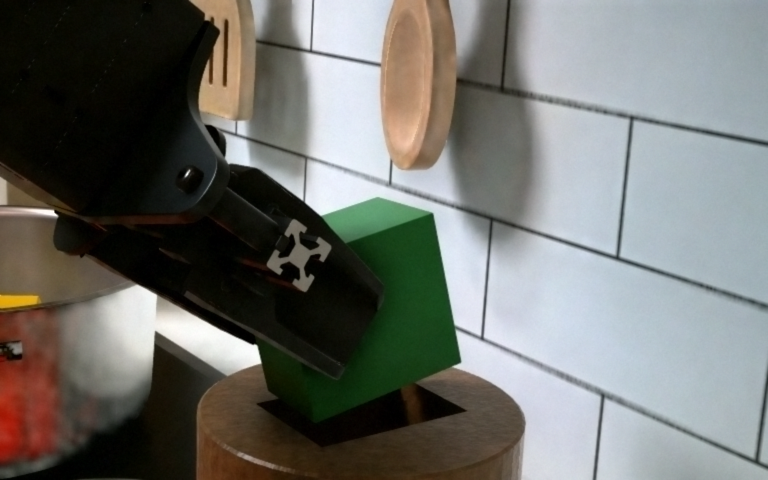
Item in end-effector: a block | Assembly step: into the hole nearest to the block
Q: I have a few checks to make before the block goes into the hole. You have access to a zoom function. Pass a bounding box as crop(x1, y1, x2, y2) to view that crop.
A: crop(170, 60, 590, 480)
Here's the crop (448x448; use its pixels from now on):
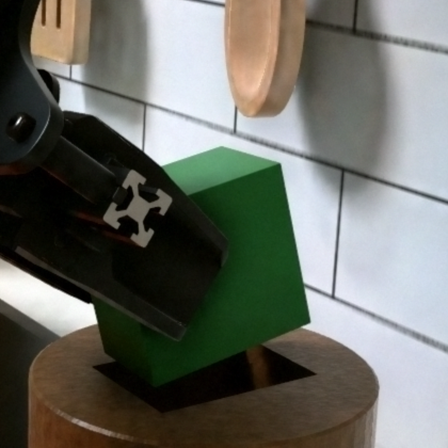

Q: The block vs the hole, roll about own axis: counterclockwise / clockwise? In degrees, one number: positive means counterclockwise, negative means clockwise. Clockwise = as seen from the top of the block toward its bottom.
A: -7

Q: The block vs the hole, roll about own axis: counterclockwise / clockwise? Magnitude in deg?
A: 7° clockwise

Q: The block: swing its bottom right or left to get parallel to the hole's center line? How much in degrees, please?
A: 13° left

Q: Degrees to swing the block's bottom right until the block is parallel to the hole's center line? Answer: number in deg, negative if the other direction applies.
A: -13

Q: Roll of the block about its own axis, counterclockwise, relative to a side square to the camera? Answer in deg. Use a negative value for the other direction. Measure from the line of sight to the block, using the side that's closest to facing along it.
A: +23

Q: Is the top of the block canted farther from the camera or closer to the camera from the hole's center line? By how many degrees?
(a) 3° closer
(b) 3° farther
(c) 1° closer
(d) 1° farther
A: a

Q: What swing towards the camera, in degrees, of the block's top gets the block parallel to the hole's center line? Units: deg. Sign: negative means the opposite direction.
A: -3

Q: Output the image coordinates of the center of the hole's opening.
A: (204, 370)

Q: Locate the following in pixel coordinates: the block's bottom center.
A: (206, 338)

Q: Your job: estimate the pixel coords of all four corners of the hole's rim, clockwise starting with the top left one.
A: (91, 366), (241, 334), (318, 374), (162, 413)

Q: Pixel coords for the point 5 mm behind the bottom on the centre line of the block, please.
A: (202, 317)

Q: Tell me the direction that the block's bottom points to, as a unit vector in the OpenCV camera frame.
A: [0.19, 0.94, 0.29]

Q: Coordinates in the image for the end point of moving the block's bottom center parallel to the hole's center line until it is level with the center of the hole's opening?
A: (205, 369)

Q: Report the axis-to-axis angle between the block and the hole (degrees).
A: 14
